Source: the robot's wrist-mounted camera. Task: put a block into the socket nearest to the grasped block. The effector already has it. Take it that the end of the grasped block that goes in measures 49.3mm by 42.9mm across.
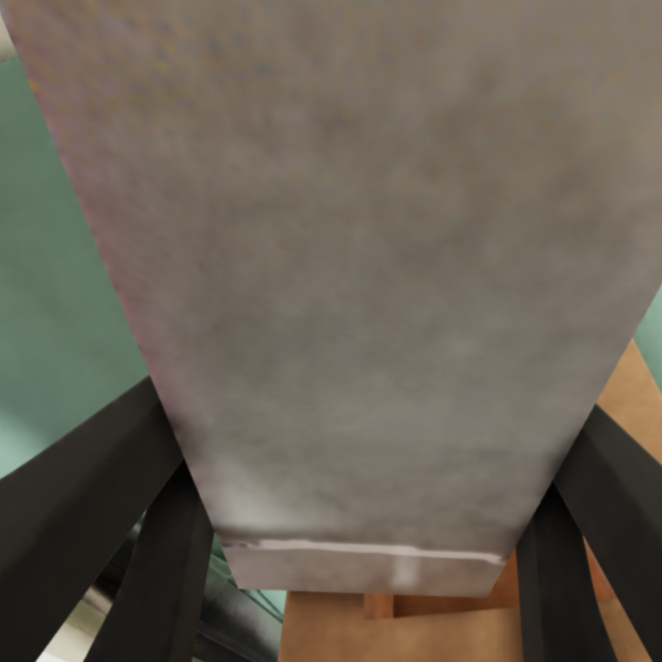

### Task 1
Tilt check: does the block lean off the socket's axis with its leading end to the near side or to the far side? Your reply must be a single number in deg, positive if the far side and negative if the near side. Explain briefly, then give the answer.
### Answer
If it were straight, the block would be seen about 37° from end-on
It's seen about 33° from end-on
Its rear end leans 37 - 33 = 4° to the near side, so its leading end points to the far side
Answer: 4
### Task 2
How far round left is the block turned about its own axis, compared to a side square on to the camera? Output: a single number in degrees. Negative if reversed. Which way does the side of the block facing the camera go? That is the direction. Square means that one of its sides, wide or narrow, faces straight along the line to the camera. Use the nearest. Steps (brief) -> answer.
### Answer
Across its leading end, its midline runs from (257, 497) to (478, 506)
Square to the camera, that would run from (257, 501) to (477, 502)
So it's rolled about 2° left
Answer: 2
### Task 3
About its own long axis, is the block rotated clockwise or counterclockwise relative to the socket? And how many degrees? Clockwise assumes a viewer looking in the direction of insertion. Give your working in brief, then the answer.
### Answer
Across its leading end, its midline runs from (257, 497) to (478, 506)
Matched to the socket, that would run from (257, 500) to (477, 503)
So it's rolled about 2° clockwise
Answer: 2° clockwise
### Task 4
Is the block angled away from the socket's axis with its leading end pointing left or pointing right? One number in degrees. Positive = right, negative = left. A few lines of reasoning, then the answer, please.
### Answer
Leading end at (368, 501)
50 mm back along its center line: (369, 306)
If it were straight, that would be at (282, 309)
The difference has a component of 84.6 px right
At about 7.07 px/mm, that's 84.6 / 7.07 = 12.0 mm
Its rear end leans asin(12.0 / 50) = 14° that way, so its leading end points left
Answer: -14
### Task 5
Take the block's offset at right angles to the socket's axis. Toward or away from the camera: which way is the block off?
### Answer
Away from the camera
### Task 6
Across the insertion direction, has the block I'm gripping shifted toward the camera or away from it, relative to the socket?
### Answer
It has shifted away from the camera.
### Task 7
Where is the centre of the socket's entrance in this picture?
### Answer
(474, 515)
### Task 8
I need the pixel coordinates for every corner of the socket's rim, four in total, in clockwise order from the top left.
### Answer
(367, 456), (568, 426), (623, 597), (363, 620)
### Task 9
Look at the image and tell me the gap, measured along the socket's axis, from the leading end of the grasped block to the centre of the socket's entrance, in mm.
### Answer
7.3
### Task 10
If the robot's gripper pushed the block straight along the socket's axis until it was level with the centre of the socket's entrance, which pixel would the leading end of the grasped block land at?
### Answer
(375, 519)
